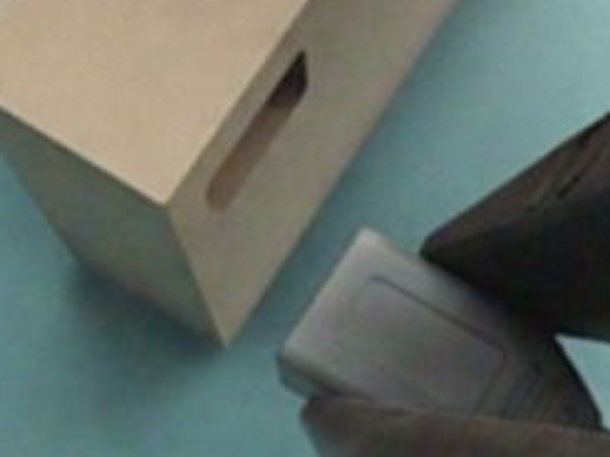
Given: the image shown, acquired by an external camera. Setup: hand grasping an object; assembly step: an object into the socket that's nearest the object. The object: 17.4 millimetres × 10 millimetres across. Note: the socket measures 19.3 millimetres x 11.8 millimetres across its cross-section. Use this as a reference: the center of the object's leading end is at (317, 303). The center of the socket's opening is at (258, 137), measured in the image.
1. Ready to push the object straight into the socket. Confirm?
Not yet. Tilt the object's rear end 4 degrees to the far side, pivoting on its leading end. Twist it 7 degrees counterclockwise, as seen from its rear end. Move the object 11.9 mm toward the top of the picture. Then guide it straight in.
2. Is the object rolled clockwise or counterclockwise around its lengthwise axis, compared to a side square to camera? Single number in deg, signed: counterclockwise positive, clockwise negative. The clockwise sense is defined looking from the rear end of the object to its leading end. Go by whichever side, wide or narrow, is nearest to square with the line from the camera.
-18
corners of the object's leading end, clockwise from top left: (361, 219), (360, 258), (274, 385), (269, 353)
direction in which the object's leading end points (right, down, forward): [-0.84, -0.47, 0.27]
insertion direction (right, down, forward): [-0.84, -0.50, 0.20]
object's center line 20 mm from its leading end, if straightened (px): (483, 403)
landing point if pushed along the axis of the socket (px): (201, 232)
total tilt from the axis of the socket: 4 degrees
